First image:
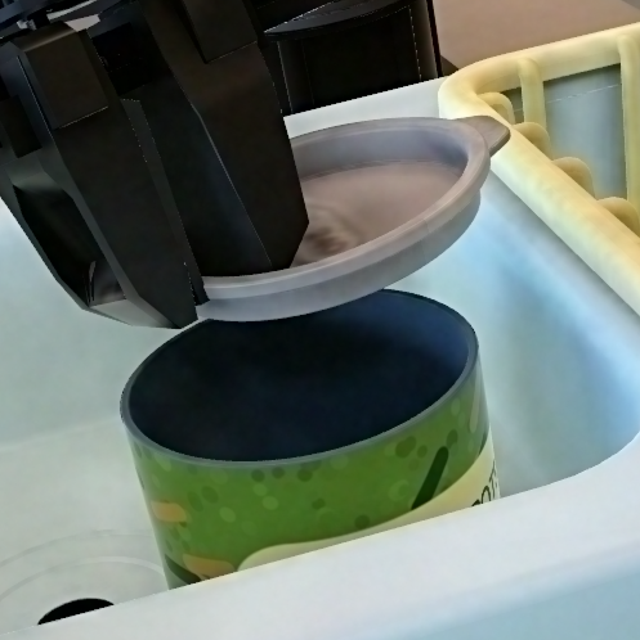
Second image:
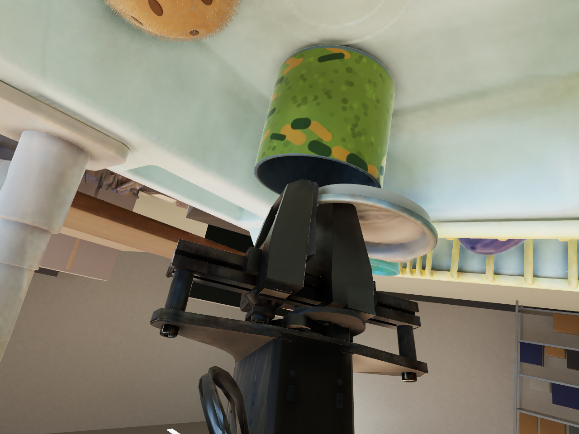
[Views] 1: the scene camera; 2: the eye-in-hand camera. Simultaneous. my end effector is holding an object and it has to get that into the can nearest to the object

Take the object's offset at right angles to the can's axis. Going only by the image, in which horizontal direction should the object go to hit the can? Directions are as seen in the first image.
Leftward

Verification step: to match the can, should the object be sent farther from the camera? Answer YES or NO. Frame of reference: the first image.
NO

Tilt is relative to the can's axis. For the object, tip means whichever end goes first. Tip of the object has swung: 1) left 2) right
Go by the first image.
2

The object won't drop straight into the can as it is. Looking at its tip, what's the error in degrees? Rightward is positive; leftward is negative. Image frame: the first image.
+7°

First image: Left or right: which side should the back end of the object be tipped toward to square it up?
Right
